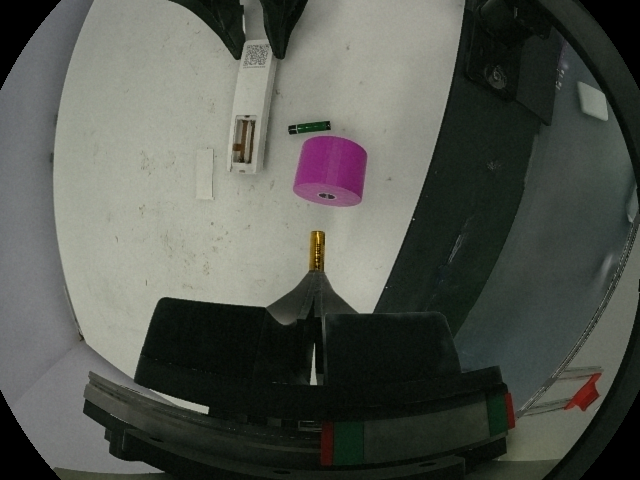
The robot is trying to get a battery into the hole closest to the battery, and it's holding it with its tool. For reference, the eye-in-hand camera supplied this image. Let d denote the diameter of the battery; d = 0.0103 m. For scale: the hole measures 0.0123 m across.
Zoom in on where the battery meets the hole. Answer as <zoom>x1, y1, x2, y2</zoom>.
<zoom>250, 160, 380, 290</zoom>
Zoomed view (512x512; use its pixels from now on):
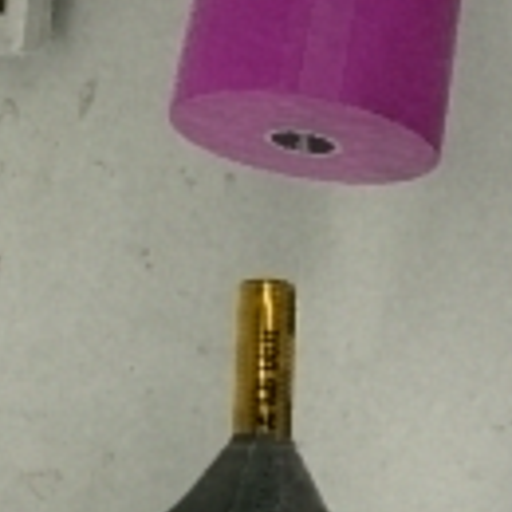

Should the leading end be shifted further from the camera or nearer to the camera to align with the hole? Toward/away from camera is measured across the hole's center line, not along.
further

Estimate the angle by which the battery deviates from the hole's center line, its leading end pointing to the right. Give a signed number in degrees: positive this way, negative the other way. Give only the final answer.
-8

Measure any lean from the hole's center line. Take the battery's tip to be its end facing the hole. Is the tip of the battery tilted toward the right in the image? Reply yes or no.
no

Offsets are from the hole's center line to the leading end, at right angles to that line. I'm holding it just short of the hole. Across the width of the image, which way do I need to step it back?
To the right.
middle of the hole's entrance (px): (302, 142)
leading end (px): (267, 283)
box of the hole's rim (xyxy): [270, 131, 335, 153]
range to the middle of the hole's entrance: 18.1 cm
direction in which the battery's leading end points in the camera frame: [0.03, -0.99, 0.17]
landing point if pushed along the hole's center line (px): (295, 126)
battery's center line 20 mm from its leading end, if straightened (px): (246, 398)
